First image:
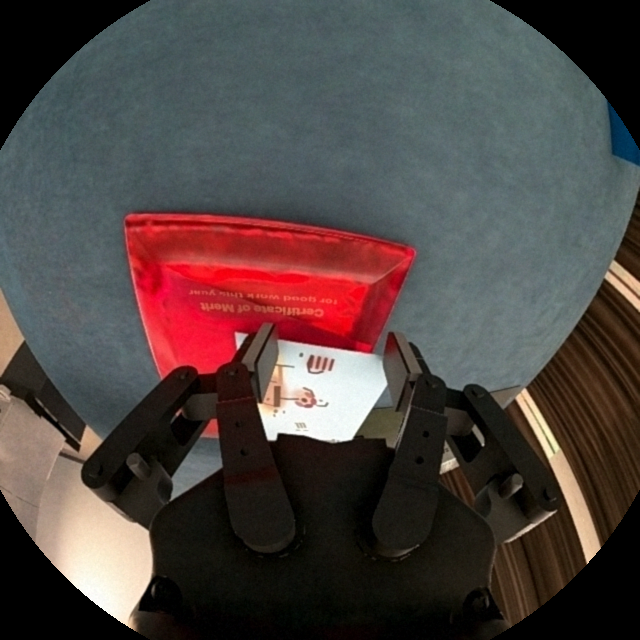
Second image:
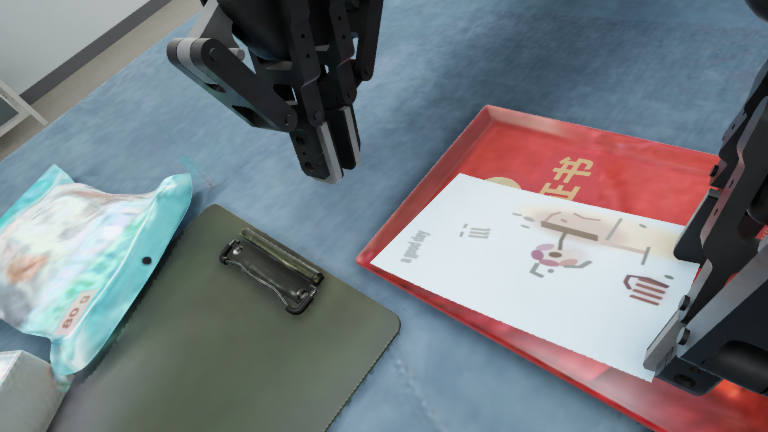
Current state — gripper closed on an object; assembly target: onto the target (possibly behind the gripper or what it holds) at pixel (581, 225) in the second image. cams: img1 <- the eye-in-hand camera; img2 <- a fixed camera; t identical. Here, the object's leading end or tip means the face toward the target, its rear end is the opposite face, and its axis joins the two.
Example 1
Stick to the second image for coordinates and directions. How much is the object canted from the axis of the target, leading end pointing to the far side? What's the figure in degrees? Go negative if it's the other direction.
-12
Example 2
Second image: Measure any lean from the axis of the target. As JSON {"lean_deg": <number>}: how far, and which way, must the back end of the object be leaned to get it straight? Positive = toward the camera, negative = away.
{"lean_deg": 12}
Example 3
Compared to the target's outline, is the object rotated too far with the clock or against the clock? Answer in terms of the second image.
against
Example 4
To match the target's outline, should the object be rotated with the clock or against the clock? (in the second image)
with
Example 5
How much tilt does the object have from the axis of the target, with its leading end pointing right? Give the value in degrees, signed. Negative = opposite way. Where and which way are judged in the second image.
-2
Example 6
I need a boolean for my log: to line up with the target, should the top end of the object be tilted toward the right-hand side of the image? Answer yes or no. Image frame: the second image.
no
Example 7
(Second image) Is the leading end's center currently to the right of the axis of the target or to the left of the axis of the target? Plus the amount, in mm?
10.4 mm left
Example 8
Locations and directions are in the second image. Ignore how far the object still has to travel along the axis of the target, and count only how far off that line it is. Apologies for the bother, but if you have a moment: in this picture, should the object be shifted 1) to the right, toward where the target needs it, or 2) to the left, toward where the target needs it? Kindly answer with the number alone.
1
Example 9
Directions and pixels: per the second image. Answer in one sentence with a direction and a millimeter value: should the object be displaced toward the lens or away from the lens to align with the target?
It should be displaced 33.0 mm away from the lens.
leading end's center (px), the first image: (309, 396)
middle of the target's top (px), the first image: (259, 384)
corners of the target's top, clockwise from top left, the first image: (148, 253), (388, 276), (316, 437), (197, 434)
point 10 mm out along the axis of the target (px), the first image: (259, 395)
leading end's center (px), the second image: (561, 262)
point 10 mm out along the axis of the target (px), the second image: (580, 214)
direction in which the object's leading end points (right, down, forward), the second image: [0.25, 0.77, 0.59]
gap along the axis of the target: 14.6 mm
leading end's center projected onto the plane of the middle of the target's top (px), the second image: (563, 277)
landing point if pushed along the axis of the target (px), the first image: (306, 379)
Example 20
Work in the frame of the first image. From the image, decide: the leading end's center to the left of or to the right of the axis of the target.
right
